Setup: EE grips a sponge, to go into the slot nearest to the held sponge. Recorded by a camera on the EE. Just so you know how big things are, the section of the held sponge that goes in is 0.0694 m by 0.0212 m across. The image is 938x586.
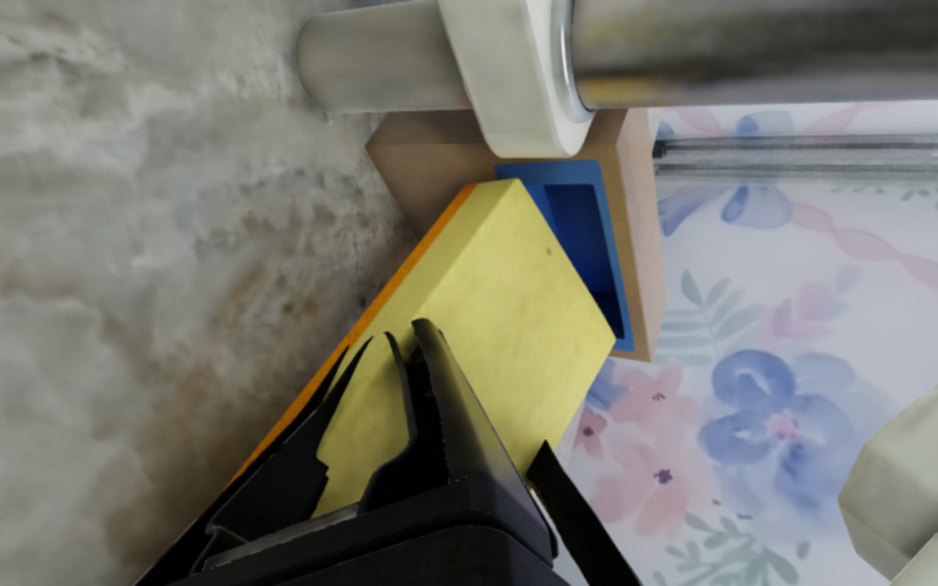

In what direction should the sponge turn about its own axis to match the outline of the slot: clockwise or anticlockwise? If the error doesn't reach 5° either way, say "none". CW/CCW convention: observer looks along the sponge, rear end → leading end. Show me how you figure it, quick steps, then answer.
Across its leading end, its midline runs from [491, 177] to [593, 332]
Matched to the slot, that would run from [517, 179] to [571, 326]
So it's rolled about 14° anticlockwise
=> clockwise
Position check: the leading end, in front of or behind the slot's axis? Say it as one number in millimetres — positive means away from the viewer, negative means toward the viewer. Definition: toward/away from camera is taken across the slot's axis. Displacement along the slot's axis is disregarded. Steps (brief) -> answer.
Leading end at [548, 264], slot at [574, 270]
Gap along the axis ≈ 4.6 mm
Pushed straight in, it lands at [552, 252]
Its miss has a component of 10.0 px toward the viewer
Scale that way ≈ 1.94 px/mm
Offset = 10.0 / 1.94 = 5.2 mm
=> -5.2
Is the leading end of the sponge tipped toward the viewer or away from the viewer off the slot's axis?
toward
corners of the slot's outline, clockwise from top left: [507, 183], [594, 184], [626, 339], [560, 330]
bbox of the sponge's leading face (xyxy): [465, 176, 620, 338]
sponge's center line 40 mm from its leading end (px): [476, 372]
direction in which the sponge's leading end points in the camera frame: [0.54, -0.76, 0.36]
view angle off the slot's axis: 54°
